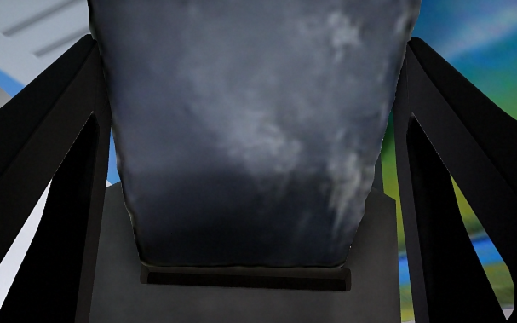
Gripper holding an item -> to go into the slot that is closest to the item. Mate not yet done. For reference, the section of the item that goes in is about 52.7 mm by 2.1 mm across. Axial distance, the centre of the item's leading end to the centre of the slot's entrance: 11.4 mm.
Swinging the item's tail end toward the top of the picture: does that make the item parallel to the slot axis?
No
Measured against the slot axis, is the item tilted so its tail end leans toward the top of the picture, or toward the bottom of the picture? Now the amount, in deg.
Up, 20 degrees
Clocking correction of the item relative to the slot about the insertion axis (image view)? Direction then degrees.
CW 3 deg
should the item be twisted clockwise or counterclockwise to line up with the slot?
clockwise
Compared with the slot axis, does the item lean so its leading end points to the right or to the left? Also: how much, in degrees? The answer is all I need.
Left, 1 degree
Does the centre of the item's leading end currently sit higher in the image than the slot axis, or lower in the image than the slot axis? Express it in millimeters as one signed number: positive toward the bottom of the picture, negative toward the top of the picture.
0.4
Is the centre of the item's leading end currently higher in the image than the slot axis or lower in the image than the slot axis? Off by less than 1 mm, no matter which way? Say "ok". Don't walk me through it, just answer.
ok
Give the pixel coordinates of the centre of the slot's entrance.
(245, 276)
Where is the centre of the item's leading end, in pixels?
(244, 266)
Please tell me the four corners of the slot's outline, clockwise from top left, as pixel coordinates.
(141, 260), (351, 268), (351, 292), (139, 283)
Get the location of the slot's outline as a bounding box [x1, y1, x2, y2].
[139, 260, 351, 292]
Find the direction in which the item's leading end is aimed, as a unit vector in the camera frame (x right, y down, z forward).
[-0.03, 0.69, 0.72]
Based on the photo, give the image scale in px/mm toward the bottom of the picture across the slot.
3.6
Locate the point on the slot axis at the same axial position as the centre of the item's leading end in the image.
(245, 264)
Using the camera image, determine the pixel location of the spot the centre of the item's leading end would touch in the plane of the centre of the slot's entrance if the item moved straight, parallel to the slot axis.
(244, 277)
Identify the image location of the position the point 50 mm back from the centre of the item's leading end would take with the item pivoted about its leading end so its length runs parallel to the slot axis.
(240, 194)
